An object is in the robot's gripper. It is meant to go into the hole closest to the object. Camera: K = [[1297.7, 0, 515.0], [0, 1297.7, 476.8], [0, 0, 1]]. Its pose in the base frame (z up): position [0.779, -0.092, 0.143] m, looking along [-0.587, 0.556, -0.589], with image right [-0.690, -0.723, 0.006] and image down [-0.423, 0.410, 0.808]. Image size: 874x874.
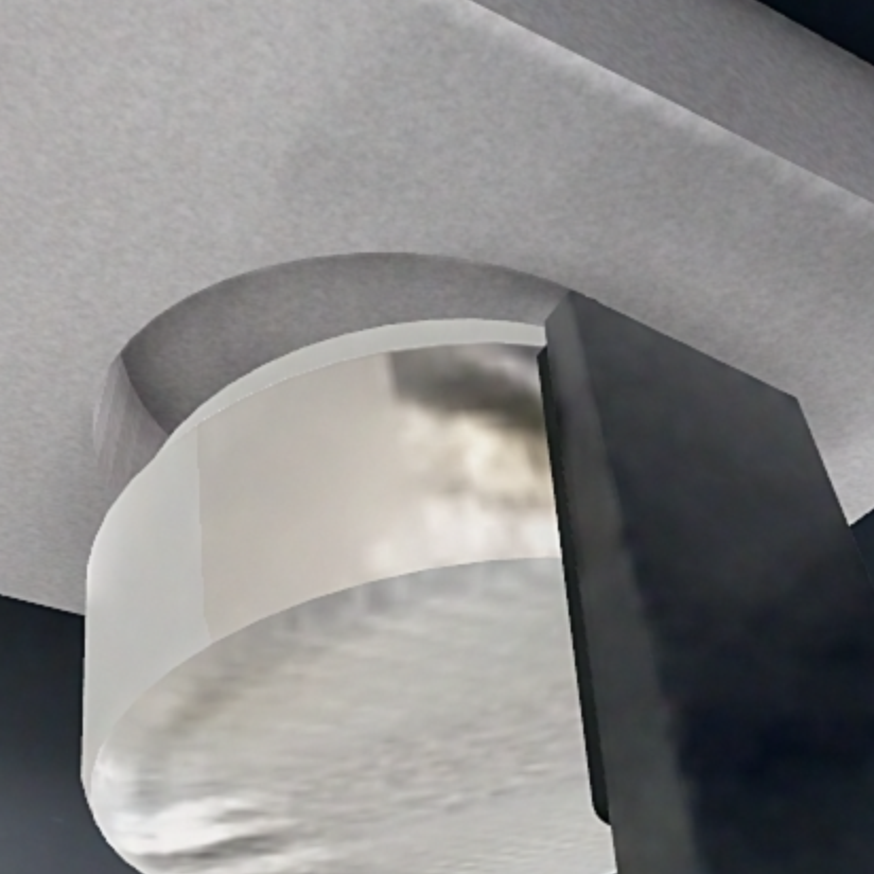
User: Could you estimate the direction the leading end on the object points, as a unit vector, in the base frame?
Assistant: [0.08, 0.16, -0.98]
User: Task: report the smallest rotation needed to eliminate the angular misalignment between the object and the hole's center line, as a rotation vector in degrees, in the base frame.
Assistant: [-9, 4, 0]
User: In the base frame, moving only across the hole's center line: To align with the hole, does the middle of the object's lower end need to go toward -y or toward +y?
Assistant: +y
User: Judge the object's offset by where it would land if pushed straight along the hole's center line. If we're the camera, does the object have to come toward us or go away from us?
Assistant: away from us
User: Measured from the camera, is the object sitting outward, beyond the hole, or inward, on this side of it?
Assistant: Inward
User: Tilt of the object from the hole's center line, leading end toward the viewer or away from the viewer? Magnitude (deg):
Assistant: Away, 4 deg
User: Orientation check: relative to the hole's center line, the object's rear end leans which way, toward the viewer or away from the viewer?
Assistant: Toward
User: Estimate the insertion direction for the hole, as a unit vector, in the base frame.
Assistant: [0.00, 0.00, -1.00]
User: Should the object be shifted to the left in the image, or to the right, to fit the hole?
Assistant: It should be shifted to the left.
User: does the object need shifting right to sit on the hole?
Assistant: no
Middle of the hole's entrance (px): (407, 474)
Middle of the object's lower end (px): (427, 526)
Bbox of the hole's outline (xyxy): [92, 252, 713, 625]
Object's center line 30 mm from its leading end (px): (467, 773)
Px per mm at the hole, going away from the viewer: 5.0
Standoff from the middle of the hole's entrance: 11 mm
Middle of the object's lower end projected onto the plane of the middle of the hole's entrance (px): (430, 444)
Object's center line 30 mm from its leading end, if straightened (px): (416, 784)
